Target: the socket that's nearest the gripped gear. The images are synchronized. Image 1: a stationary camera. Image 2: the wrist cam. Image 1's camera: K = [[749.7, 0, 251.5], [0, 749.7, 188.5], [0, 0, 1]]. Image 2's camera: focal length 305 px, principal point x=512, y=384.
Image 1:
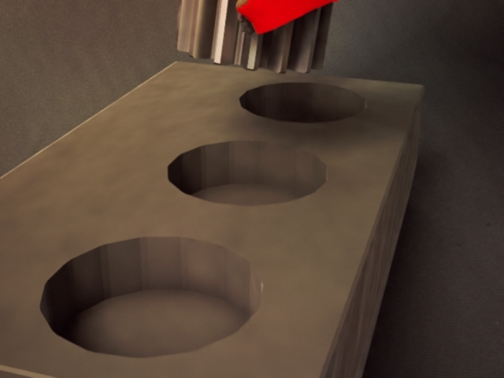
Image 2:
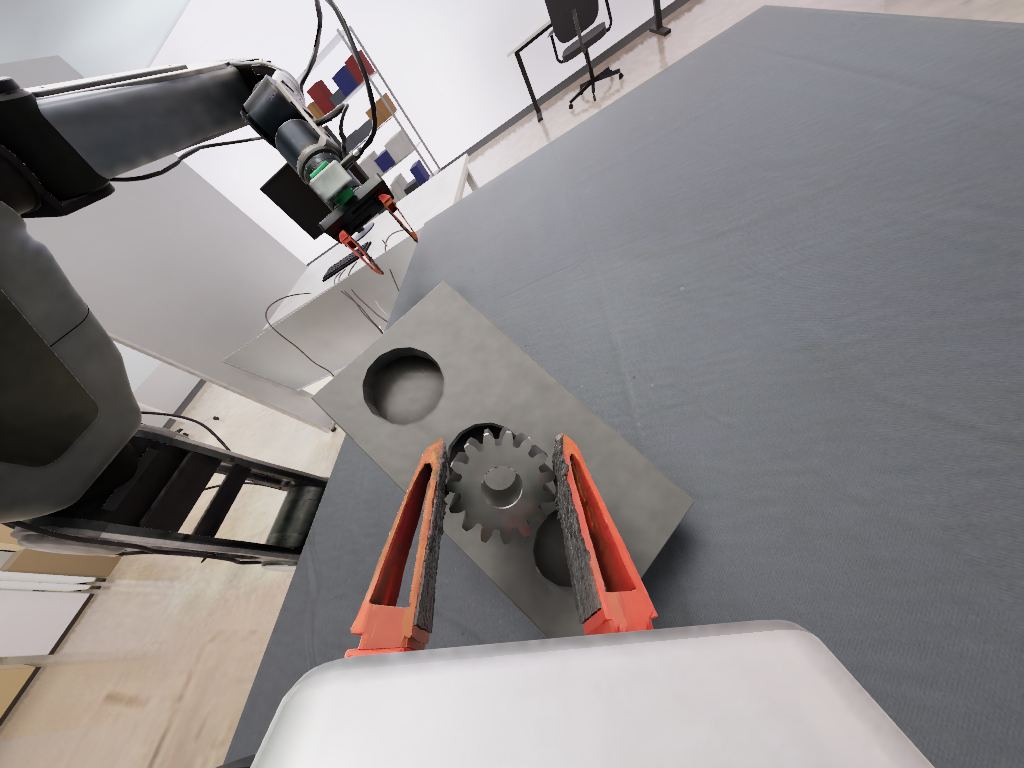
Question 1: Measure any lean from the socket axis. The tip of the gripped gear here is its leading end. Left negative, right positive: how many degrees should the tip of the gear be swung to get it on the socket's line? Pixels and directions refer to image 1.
8°

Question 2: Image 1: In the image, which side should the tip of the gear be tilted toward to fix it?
Right

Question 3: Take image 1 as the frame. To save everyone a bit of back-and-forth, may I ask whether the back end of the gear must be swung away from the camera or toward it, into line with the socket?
Toward

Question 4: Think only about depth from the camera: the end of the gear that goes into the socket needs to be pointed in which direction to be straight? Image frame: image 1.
Away from the camera

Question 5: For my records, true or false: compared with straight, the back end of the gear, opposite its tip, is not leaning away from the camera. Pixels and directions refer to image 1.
False

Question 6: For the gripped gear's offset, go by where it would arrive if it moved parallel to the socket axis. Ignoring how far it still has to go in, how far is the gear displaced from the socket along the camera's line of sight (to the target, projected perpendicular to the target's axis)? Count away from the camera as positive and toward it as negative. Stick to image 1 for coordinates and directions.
+7.3 mm

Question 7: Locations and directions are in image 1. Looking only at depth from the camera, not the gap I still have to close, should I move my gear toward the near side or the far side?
Toward the near side.

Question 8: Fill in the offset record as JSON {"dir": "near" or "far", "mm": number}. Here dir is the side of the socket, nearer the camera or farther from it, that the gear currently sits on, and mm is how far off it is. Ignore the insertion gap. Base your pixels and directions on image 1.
{"dir": "far", "mm": 7.3}
